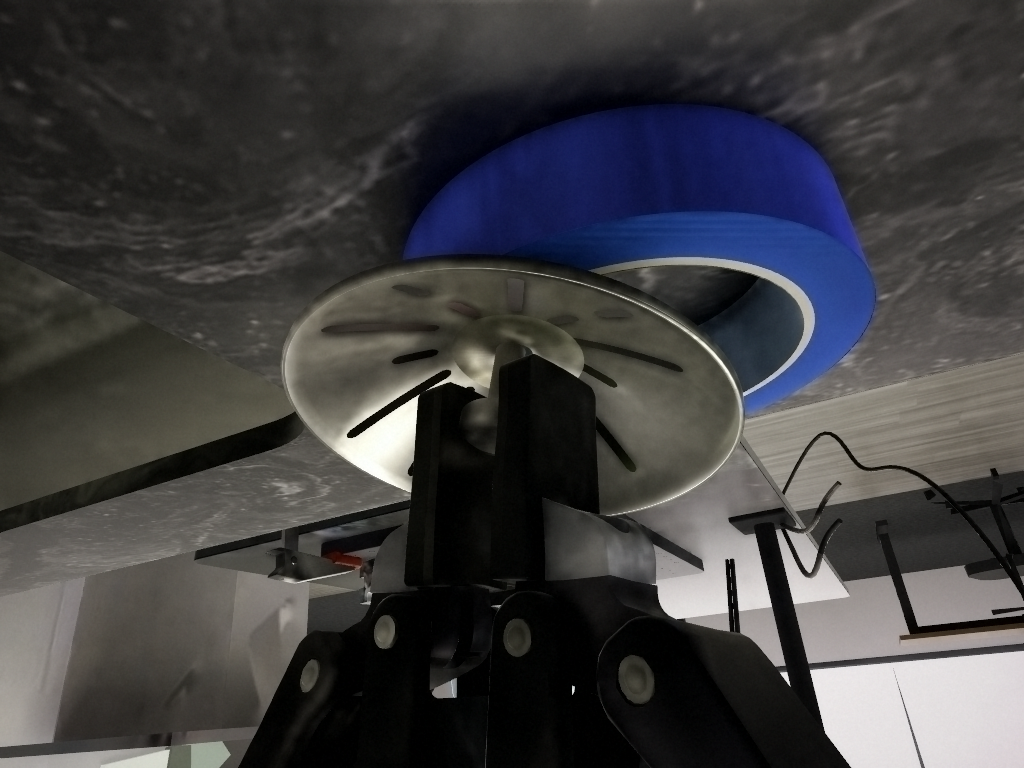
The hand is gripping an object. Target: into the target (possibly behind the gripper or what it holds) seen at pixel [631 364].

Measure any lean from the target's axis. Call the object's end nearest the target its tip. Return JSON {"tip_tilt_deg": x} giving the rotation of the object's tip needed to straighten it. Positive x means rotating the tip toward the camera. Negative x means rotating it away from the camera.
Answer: {"tip_tilt_deg": 9.5}
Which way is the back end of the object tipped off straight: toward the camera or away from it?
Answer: The back end is tipped toward the camera.
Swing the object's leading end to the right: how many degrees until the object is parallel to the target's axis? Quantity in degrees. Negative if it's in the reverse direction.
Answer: -9.9
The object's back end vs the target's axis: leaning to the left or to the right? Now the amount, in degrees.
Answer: left, 9.9°
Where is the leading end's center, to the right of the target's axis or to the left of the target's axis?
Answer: left
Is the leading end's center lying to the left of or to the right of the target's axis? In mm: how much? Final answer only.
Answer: left, 23.7 mm
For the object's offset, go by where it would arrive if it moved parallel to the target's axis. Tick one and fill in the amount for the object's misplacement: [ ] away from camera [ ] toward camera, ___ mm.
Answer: Toward camera, 22.7 mm
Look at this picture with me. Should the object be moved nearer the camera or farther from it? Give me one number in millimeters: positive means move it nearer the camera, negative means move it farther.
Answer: -22.7 mm
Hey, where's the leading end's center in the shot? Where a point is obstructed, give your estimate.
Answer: [519, 351]
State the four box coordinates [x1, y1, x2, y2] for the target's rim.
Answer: [468, 264, 804, 428]
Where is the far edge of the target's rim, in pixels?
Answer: [629, 426]
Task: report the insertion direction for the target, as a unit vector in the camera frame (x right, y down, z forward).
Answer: [-0.07, -0.89, 0.45]
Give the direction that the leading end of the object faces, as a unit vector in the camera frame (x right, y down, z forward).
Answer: [0.13, -0.82, 0.56]
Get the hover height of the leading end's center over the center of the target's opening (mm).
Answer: 5.4 mm
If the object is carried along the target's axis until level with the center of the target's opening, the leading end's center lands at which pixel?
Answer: [517, 328]
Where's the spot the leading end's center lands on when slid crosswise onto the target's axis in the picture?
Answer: [634, 384]
